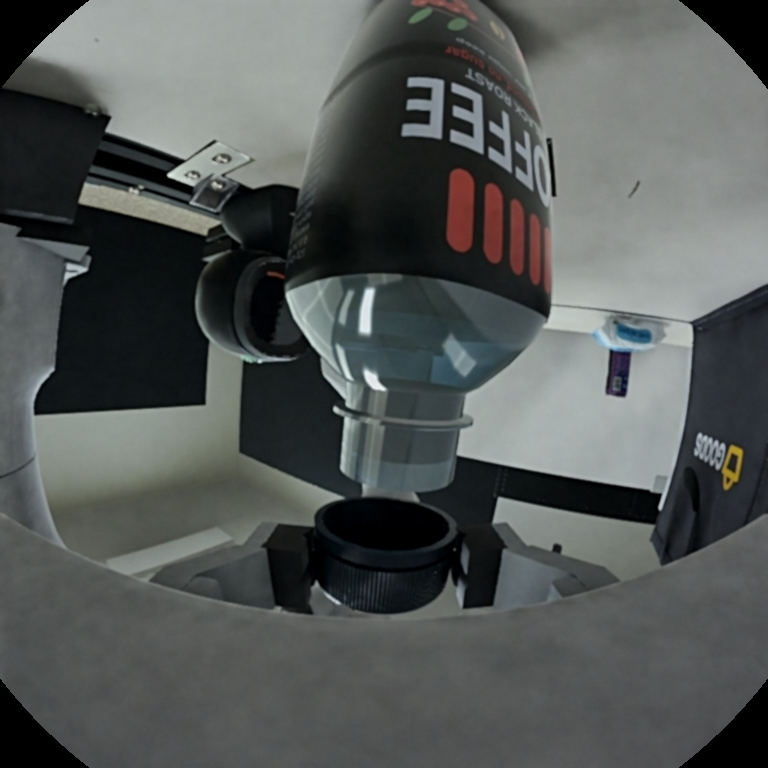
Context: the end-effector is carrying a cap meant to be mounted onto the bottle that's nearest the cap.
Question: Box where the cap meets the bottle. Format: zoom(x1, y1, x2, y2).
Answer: zoom(250, 430, 480, 660)
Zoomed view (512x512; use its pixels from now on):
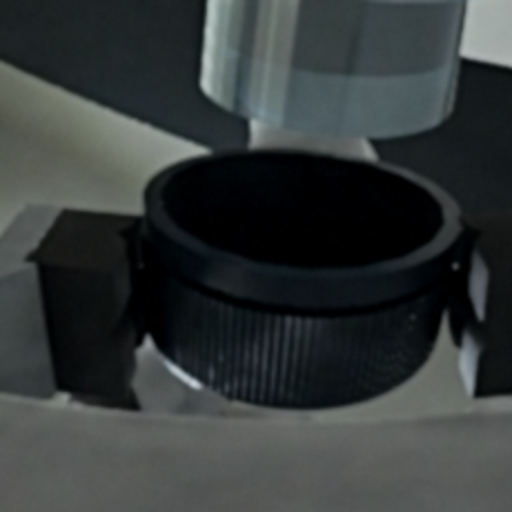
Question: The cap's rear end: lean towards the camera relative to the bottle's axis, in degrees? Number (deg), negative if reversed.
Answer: 4
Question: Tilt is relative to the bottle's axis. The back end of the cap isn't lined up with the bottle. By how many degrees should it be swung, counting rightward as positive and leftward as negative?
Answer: -2°
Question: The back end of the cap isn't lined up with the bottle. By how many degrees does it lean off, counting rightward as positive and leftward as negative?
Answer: +2°
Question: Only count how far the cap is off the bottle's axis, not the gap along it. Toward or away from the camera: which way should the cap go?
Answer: Away from the camera
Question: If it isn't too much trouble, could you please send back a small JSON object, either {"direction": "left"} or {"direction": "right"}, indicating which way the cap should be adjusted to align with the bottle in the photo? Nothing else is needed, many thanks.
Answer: {"direction": "right"}
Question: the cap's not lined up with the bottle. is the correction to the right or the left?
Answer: to the right
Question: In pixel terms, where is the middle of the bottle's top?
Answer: [327, 88]
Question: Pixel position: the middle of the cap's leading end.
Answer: [302, 199]
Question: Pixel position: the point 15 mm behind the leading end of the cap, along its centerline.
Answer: [293, 301]
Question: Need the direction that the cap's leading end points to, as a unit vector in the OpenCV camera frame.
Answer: [0.08, -1.00, -0.01]
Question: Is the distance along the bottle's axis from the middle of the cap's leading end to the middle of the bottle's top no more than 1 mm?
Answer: No
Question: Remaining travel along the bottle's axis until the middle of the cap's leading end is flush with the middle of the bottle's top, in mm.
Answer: 11.7 mm
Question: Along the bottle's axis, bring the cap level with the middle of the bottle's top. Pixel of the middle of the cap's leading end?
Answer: [313, 113]
